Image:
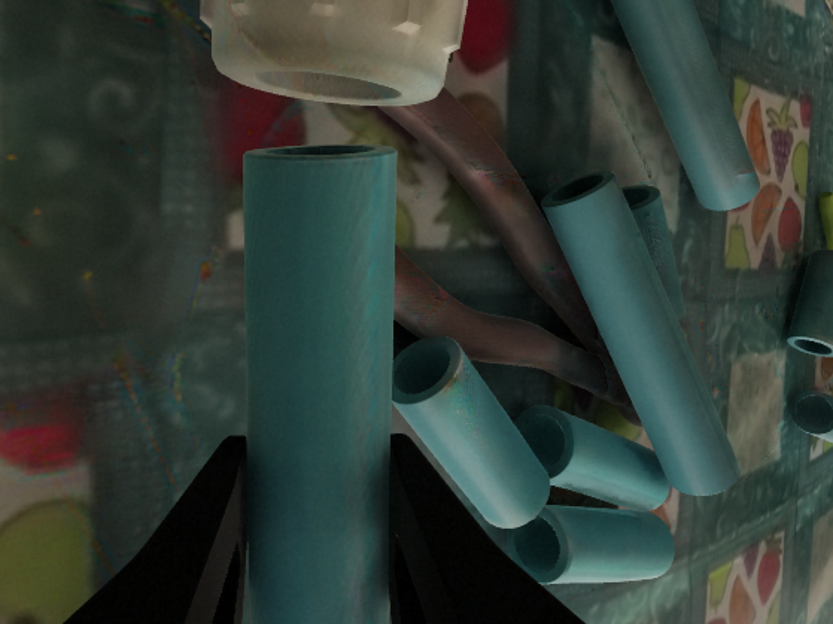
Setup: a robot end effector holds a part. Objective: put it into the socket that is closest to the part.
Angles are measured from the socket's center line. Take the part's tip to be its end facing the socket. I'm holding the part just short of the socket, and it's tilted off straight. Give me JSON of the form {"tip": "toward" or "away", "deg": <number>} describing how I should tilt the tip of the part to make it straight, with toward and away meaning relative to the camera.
{"tip": "away", "deg": 7}
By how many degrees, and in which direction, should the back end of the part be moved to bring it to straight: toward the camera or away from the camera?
7°, toward the camera
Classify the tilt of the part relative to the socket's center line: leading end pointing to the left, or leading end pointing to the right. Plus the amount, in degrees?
left, 6°
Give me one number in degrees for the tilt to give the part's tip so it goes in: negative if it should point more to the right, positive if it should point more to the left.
-6°
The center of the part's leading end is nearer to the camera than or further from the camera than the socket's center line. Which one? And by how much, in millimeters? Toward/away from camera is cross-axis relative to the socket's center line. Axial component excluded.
nearer, 12.3 mm
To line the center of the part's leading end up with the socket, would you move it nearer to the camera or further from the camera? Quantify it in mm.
further, 12.3 mm
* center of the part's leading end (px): (320, 145)
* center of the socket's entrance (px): (327, 87)
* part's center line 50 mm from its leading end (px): (318, 483)
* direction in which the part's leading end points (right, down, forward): [0.01, -0.98, -0.18]
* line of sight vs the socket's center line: 81°
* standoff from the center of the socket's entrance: 10.0 mm
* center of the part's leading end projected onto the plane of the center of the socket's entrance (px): (328, 72)
